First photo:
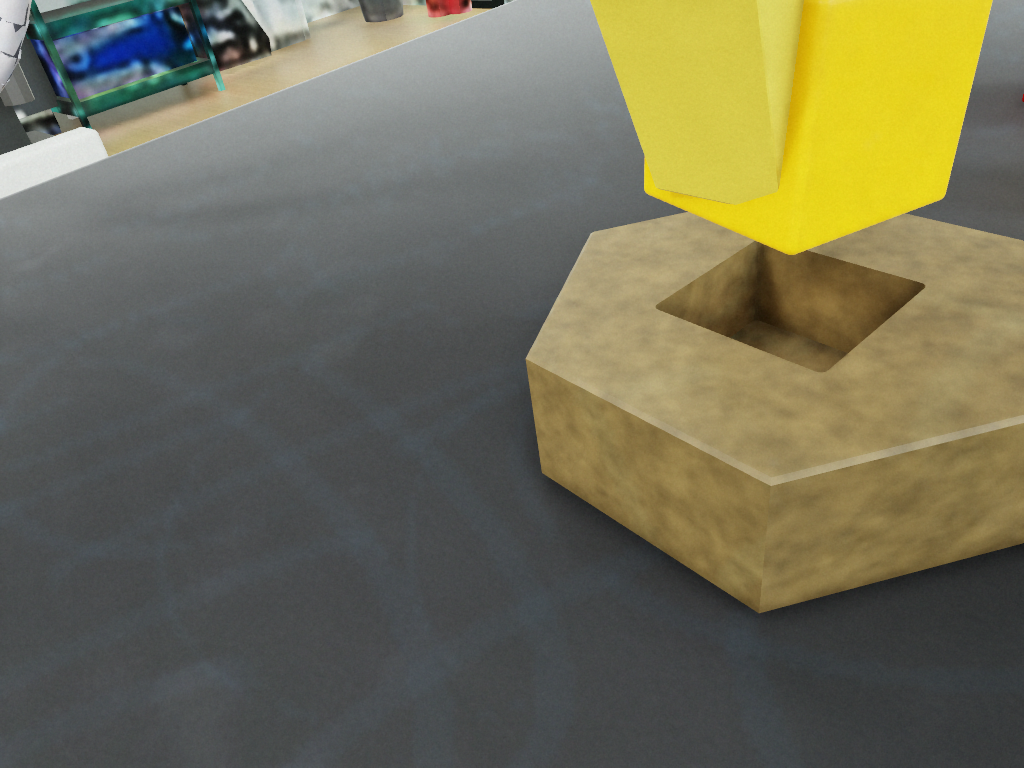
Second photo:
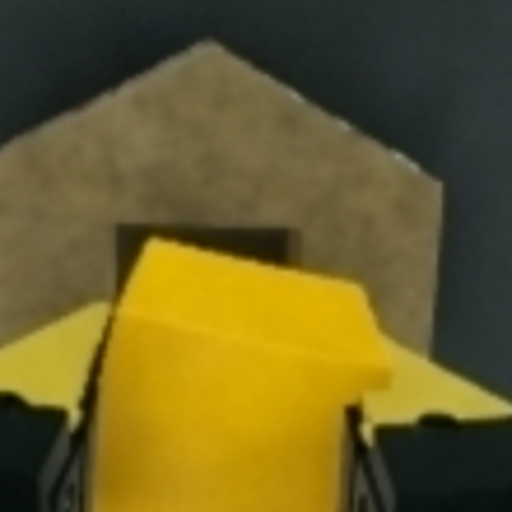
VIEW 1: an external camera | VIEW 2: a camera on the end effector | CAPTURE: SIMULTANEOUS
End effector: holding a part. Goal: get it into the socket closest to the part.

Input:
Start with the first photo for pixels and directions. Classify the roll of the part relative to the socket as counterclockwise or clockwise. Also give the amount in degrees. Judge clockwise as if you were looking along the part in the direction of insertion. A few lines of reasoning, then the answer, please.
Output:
Across its leading end, its midline runs from [715, 171] to [873, 228]
Matched to the socket, that would run from [702, 176] to [887, 222]
So it's rolled about 11° clockwise
Answer: Clockwise, 11°
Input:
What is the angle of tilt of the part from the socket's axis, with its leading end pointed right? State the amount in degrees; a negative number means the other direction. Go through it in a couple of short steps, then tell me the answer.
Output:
Leading end at [786, 197]
20 mm back along its center line: [805, 51]
If it were straight, that would be at [798, 53]
The difference has a component of 6.1 px right
At about 8.11 px/mm, that's 6.1 / 8.11 = 0.8 mm
Its back end leans asin(0.8 / 20) = 2° that way, so its leading end points left
Answer: -2
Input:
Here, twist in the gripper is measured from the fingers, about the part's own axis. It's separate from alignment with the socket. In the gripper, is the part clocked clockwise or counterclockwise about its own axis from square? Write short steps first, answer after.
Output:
Across its leading end, its midline runs from [715, 171] to [873, 228]
Square in the fingers, that would run from [702, 176] to [887, 222]
So it's rolled about 11° clockwise
Answer: Clockwise
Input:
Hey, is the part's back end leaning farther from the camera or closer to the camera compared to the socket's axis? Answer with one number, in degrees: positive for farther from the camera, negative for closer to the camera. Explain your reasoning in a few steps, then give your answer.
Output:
If it were straight, the part would be seen about 66° from end-on
It's seen about 69° from end-on
Its back end leans 69 - 66 = 3° farther from the camera, so its leading end points closer to the camera
Answer: +3
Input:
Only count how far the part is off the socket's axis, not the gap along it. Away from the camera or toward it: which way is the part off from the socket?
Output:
toward
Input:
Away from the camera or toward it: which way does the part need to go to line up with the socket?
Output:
away
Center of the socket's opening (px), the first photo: [787, 296]
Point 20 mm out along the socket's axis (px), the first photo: [798, 179]
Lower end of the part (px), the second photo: [230, 358]
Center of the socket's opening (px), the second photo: [201, 316]
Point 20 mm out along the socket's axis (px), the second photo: [203, 365]
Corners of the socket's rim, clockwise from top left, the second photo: [106, 221], [302, 227], [291, 400], [104, 396]
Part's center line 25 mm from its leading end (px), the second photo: [225, 440]
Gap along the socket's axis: 18.7 mm
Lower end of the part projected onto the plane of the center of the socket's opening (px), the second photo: [225, 313]
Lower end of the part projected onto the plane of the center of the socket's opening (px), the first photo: [777, 307]
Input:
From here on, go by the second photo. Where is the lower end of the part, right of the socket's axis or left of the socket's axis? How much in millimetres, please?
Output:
Right, 3.8 mm
